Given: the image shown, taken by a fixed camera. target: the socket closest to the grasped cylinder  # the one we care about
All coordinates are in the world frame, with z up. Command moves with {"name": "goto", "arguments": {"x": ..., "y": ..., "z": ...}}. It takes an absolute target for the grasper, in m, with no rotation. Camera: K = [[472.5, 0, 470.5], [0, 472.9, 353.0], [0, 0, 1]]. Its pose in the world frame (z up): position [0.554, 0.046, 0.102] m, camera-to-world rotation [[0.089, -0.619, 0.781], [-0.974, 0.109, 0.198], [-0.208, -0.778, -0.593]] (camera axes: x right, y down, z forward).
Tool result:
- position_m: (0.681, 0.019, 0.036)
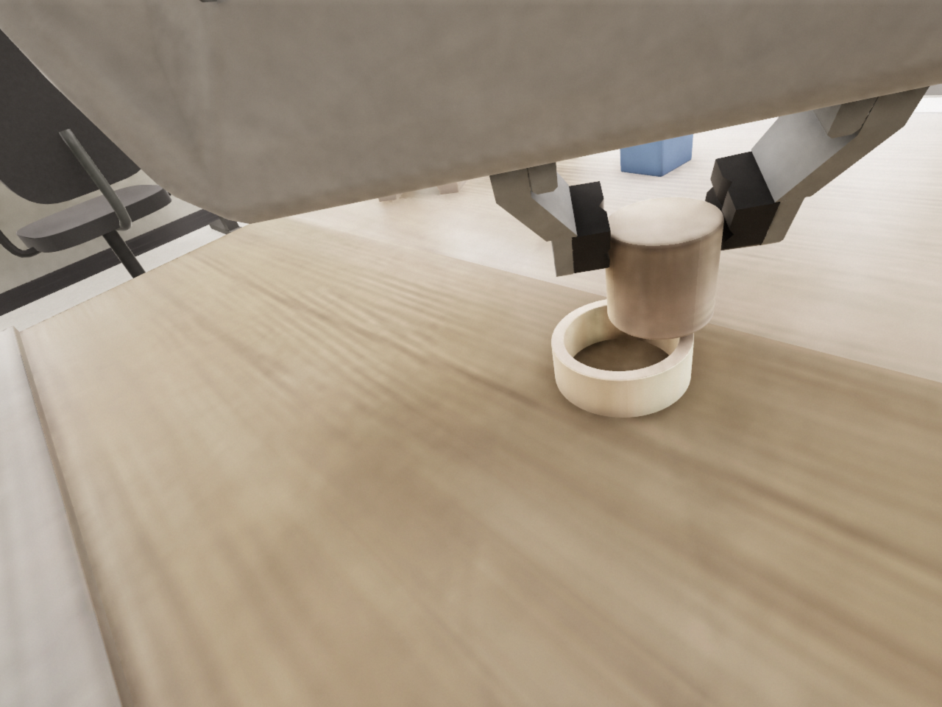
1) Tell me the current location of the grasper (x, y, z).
(0.681, 0.019, 0.036)
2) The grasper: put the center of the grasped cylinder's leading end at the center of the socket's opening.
{"name": "goto", "arguments": {"x": 0.675, "y": 0.031, "z": 0.033}}
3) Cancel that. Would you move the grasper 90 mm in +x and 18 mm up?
{"name": "goto", "arguments": {"x": 0.771, "y": 0.019, "z": 0.054}}
